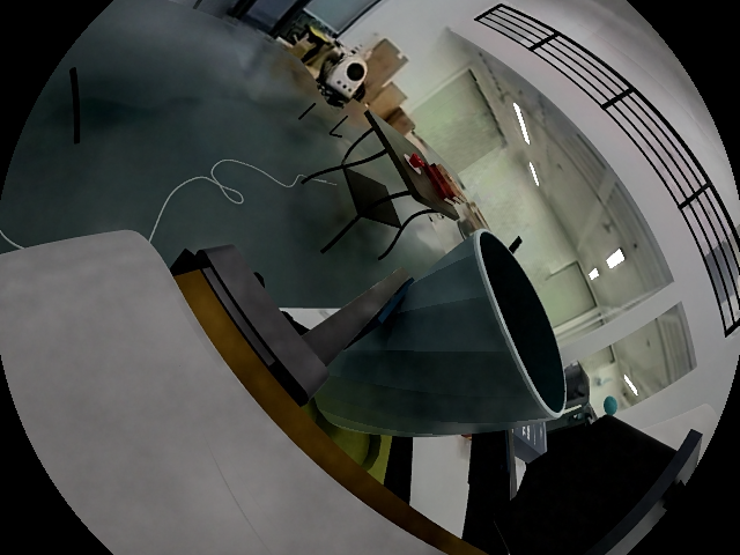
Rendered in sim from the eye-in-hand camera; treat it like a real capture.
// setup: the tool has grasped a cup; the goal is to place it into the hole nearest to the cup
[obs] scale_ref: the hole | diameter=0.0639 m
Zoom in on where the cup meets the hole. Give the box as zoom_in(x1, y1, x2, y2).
zoom_in(250, 165, 640, 555)
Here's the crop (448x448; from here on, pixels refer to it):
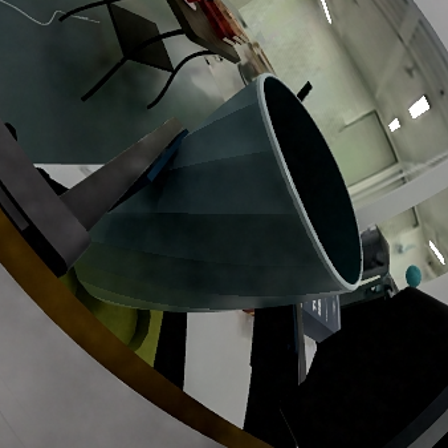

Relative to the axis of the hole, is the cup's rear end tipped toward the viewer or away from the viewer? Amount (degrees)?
6 deg toward

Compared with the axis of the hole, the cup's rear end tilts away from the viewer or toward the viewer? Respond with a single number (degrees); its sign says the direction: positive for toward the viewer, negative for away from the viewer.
6
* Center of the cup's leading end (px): [114, 257]
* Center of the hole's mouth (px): [115, 311]
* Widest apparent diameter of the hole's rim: 96 px
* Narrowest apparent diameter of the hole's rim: 77 px
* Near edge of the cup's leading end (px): [71, 259]
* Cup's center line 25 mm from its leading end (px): [140, 249]
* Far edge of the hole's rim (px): [149, 303]
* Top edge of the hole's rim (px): [107, 263]
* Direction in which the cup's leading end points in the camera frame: [-0.63, 0.48, 0.61]
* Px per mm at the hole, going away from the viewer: 1.2
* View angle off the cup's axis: 37 deg
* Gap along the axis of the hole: 13.9 mm
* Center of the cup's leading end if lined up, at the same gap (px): [130, 310]
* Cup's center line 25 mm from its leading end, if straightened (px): [144, 249]
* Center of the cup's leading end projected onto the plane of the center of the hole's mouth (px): [100, 260]
